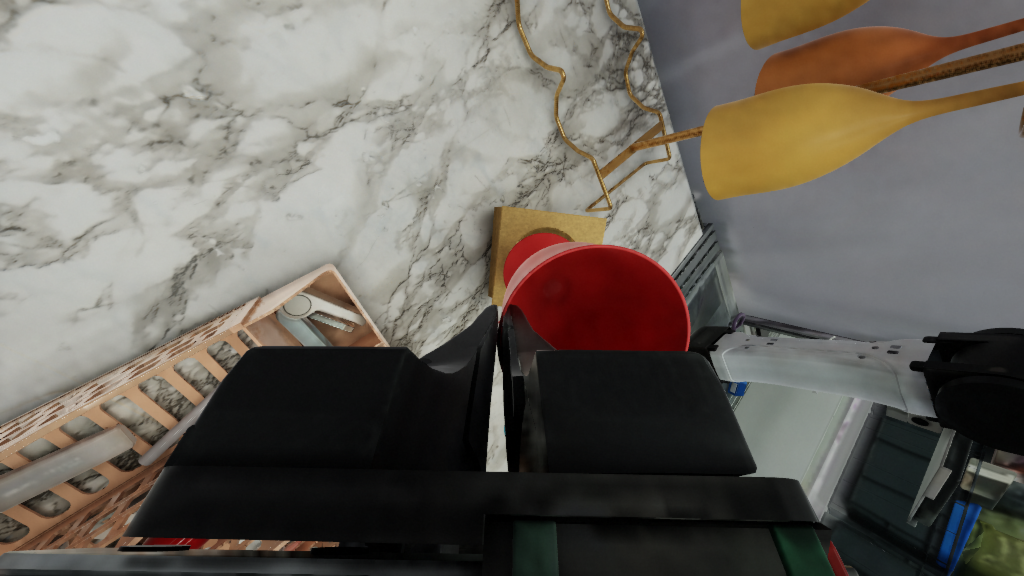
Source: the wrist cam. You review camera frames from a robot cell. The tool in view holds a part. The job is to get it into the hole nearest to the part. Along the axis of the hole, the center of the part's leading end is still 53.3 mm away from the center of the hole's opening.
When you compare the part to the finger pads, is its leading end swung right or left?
Left

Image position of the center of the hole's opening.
[545, 264]

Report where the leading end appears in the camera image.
[543, 273]

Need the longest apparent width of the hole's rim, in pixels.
73

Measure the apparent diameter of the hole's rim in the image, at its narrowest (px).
70

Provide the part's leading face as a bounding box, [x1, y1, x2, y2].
[503, 232, 583, 311]

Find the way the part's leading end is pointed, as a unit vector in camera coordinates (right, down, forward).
[-0.04, -0.23, 0.97]

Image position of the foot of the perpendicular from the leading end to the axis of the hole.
[553, 272]

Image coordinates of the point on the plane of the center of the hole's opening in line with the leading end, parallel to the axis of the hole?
[537, 264]

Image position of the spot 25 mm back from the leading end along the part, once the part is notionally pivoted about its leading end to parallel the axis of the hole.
[547, 278]
